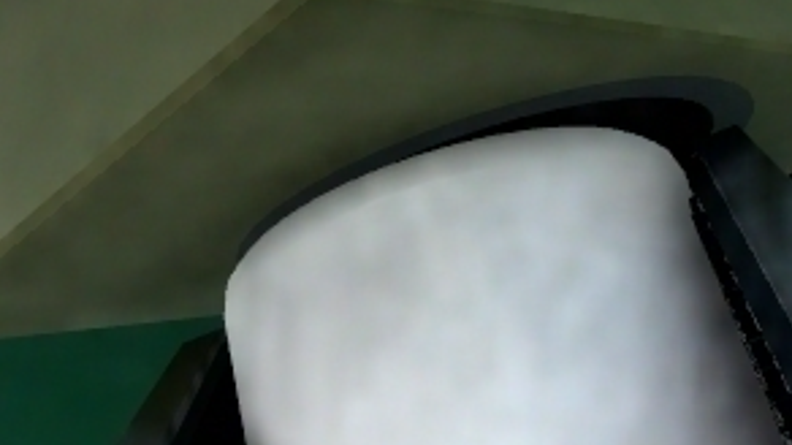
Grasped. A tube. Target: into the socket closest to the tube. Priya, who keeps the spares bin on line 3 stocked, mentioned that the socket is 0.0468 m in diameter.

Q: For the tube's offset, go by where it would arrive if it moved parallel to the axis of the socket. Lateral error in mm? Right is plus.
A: -6 mm

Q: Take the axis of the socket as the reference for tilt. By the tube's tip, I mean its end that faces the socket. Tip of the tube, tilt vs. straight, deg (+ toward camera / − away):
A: -5°

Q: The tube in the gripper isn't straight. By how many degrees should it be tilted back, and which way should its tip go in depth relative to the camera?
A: 5°, tip toward the camera

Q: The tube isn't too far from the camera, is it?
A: No, it isn't.

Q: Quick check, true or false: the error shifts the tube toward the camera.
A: True

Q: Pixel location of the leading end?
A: [454, 224]

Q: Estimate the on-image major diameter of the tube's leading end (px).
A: 457

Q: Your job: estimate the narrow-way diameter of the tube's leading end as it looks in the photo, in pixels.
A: 149

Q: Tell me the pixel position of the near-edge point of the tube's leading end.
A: [424, 142]

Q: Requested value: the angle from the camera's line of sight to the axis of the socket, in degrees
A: 75

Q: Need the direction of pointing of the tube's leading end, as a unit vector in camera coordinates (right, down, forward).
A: [-0.28, -0.83, 0.49]

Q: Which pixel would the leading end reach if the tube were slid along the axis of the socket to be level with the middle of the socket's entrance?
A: [444, 188]

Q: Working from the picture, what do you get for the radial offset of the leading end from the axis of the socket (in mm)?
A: 11
